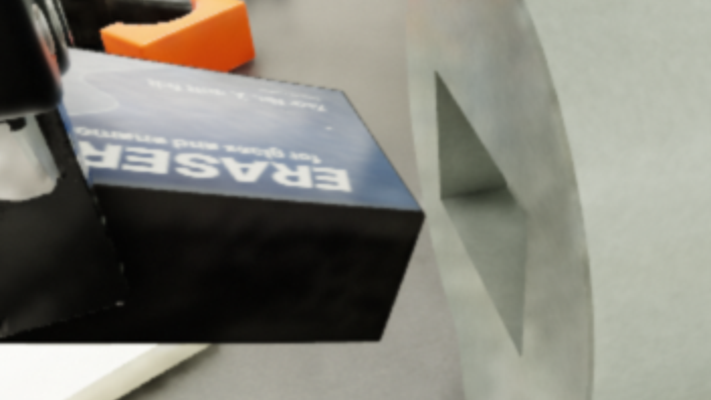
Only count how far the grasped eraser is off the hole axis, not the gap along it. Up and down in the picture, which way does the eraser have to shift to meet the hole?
Down

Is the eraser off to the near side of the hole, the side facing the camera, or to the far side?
far

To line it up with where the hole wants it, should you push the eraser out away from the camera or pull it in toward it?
Pull in

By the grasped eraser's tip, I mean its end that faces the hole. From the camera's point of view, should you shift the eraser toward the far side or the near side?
The near side

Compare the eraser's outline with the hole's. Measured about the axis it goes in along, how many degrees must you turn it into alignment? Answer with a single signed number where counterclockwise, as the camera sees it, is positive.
-2 degrees

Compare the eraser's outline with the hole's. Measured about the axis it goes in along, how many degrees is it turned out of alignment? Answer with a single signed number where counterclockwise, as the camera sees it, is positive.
+2 degrees

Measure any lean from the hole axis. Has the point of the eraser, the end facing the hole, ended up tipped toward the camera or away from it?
Away from it

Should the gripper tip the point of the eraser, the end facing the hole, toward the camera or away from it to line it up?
Toward the camera

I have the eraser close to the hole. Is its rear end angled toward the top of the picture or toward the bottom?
Top
